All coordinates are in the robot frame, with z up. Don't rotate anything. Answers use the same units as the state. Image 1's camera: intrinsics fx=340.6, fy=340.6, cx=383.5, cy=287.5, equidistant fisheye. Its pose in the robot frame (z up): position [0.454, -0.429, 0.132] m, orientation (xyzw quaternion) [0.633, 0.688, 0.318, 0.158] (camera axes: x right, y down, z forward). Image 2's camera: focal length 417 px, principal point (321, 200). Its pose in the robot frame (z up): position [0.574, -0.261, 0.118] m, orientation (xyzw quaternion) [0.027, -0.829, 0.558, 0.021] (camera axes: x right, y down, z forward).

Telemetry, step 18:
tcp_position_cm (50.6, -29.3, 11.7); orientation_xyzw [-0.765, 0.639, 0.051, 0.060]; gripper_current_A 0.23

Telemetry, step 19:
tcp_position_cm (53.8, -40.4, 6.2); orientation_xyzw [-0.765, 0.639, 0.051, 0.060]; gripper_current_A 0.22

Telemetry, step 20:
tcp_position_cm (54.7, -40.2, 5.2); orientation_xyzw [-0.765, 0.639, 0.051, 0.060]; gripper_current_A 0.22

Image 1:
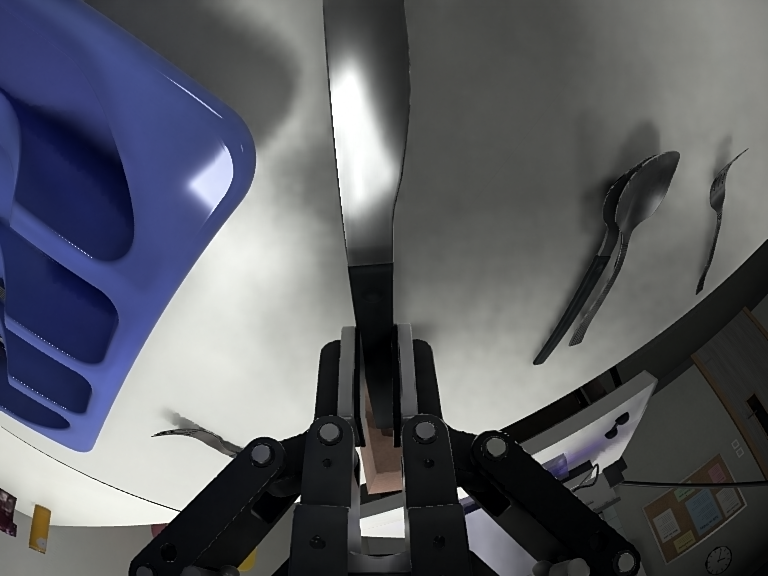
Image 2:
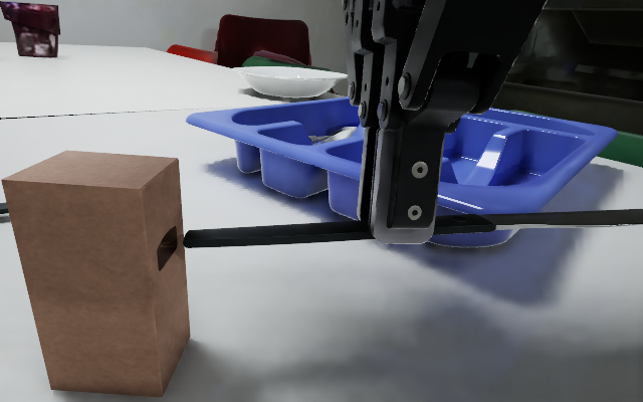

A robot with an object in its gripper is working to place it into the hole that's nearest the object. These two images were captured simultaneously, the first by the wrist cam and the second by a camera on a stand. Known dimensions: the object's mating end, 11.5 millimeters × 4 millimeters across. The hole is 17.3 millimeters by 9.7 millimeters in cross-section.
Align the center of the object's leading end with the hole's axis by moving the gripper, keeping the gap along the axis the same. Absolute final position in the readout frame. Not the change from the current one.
(54.7, -39.5, 5.2)
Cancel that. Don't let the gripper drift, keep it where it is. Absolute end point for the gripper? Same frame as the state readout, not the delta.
(54.7, -40.2, 5.2)
